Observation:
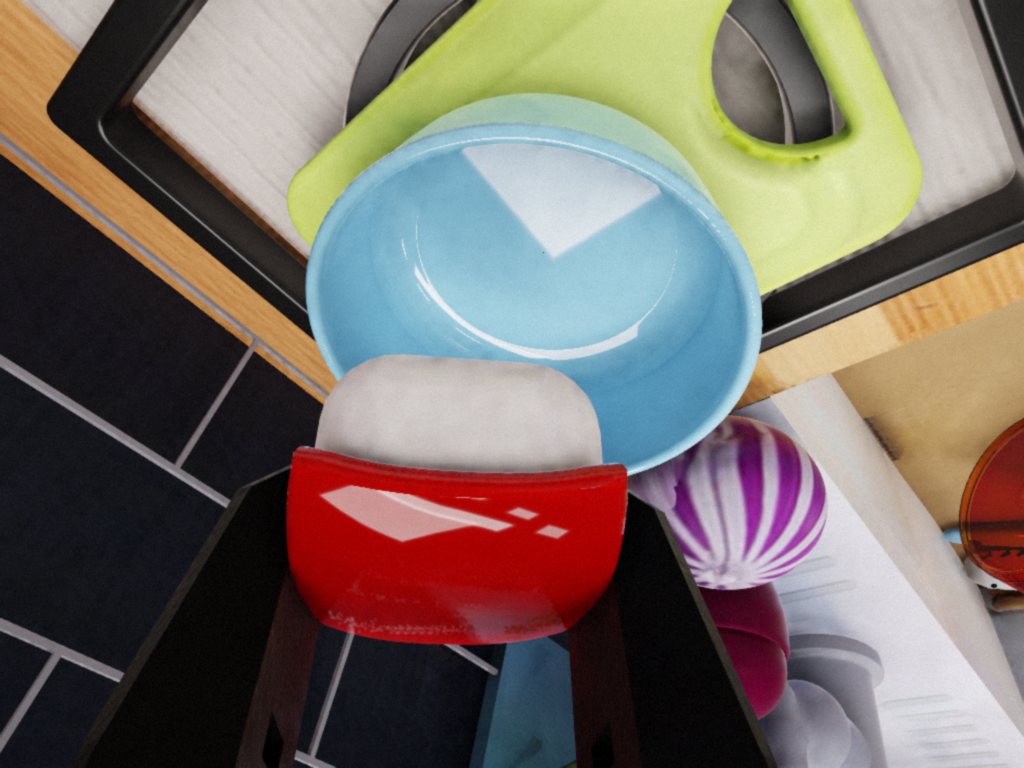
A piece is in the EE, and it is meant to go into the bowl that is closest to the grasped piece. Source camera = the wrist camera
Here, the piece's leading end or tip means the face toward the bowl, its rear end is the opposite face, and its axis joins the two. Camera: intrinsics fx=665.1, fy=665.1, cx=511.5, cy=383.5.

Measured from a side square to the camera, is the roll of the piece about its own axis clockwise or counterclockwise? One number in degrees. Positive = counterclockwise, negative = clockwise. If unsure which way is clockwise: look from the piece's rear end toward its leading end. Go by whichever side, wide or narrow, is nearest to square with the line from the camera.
-1
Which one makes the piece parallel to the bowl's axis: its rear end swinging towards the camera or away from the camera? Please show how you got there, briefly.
If it were straight, the piece would be seen about 50° from end-on
It's seen about 64° from end-on
Its rear end leans 64 - 50 = 14° away from the camera, so its leading end points towards the camera
Answer: Towards
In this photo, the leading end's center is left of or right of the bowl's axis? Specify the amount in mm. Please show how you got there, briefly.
Leading end at [458, 434], bowl at [524, 349]
Gap along the axis ≈ 21.3 mm
Pushed straight in, it lands at [482, 341]
Its miss has a component of 42.3 px left
Scale that way ≈ 5.83 px/mm
Offset = 42.3 / 5.83 = 7.3 mm
Answer: 7.3 mm left
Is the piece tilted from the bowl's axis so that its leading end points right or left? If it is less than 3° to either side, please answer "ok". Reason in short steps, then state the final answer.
Leading end at [458, 434]
20 mm back along its center line: [451, 568]
If it were straight, that would be at [426, 550]
The difference has a component of 27.0 px right
At about 7.64 px/mm, that's 27.0 / 7.64 = 3.5 mm
Its rear end leans asin(3.5 / 20) = 10° that way, so its leading end points left
Answer: Left
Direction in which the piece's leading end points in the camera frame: [0.01, -0.86, 0.50]
